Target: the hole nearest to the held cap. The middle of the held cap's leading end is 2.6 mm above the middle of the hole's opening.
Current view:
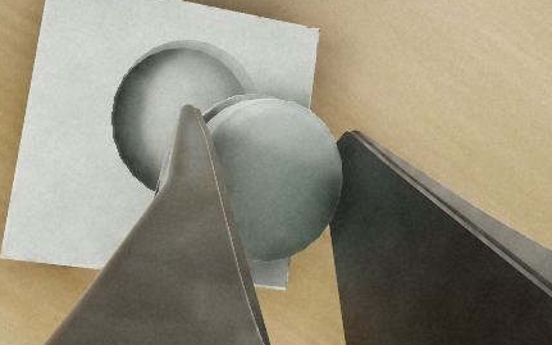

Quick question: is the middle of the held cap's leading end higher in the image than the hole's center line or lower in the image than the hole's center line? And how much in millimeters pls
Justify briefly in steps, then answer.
Leading end at [249, 172], hole at [188, 118]
Gap along the axis ≈ 2.6 mm
Pushed straight in, it lands at [245, 172]
Its miss has a component of 53.2 px down in the image
Scale that way ≈ 4.98 px/mm
Offset = 53.2 / 4.98 = 10.7 mm
So: Lower, 10.7 mm

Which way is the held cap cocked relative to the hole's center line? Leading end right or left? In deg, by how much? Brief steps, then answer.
Leading end at [249, 172]
10 mm back along its center line: [266, 179]
If it were straight, that would be at [263, 172]
The difference has a component of 3.3 px right
At about 5.27 px/mm, that's 3.3 / 5.27 = 0.6 mm
Its tail end leans asin(0.6 / 10) = 3° that way, so its leading end points left
So: Left, 3 degrees

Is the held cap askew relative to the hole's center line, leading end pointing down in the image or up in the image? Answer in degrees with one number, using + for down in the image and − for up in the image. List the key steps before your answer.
Leading end at [249, 172]
10 mm back along its center line: [266, 179]
If it were straight, that would be at [263, 172]
The difference has a component of 7.2 px down in the image
At about 5.51 px/mm, that's 7.2 / 5.51 = 1.3 mm
Its tail end leans asin(1.3 / 10) = 7° that way, so its leading end points up in the image
So: -7

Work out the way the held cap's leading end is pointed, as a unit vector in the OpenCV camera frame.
[-0.27, -0.06, 0.96]
